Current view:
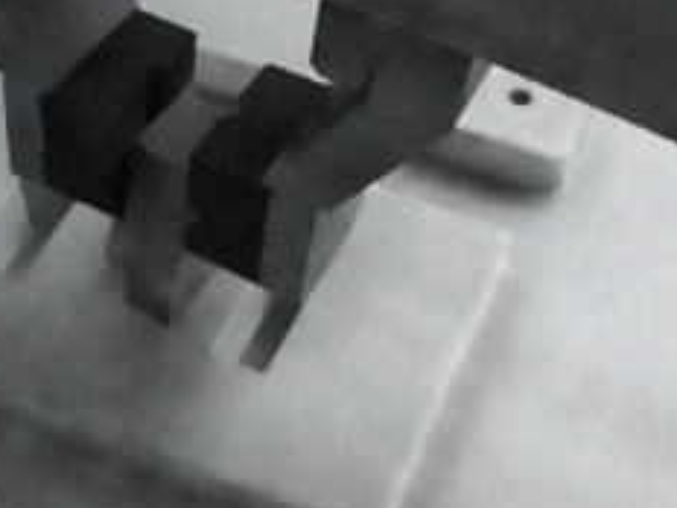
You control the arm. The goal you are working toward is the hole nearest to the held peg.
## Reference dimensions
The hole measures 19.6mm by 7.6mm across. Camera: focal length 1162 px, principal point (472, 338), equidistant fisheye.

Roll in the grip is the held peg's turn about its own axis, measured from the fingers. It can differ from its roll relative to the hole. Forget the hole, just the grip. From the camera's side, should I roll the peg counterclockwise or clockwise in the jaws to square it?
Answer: counterclockwise
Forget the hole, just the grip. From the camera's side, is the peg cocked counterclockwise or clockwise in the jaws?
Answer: clockwise
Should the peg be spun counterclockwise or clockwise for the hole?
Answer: Counterclockwise
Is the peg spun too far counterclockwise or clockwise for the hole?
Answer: Clockwise
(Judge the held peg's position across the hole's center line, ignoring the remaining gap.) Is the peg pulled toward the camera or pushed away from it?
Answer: pushed
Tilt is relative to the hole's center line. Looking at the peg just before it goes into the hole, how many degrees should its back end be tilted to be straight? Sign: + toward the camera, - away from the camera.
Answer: -5°
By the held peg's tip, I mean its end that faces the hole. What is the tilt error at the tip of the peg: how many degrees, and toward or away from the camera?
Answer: 5° away from the camera
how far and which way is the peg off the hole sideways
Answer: 9.8 mm left
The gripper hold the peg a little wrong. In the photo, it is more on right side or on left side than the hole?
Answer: Left side
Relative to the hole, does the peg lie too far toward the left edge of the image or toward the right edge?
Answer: It lies too far toward the left edge.
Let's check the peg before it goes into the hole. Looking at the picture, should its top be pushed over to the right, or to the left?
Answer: Left
